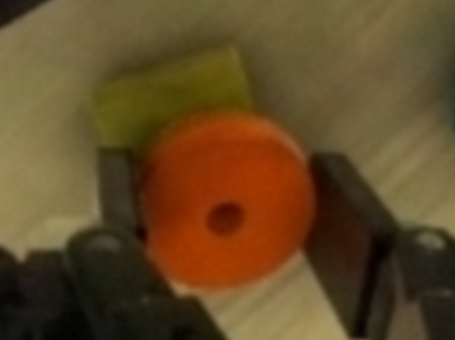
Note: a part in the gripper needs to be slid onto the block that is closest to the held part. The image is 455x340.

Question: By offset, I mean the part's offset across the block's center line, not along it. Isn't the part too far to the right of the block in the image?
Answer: Yes

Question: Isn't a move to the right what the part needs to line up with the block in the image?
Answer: No

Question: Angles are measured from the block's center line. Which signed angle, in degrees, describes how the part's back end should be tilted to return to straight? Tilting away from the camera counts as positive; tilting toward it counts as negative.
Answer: -5°

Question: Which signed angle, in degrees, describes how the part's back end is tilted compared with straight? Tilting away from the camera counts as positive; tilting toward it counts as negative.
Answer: +5°

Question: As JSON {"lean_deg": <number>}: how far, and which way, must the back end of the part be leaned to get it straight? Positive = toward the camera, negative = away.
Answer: {"lean_deg": 5}

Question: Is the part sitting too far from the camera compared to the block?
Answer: Yes
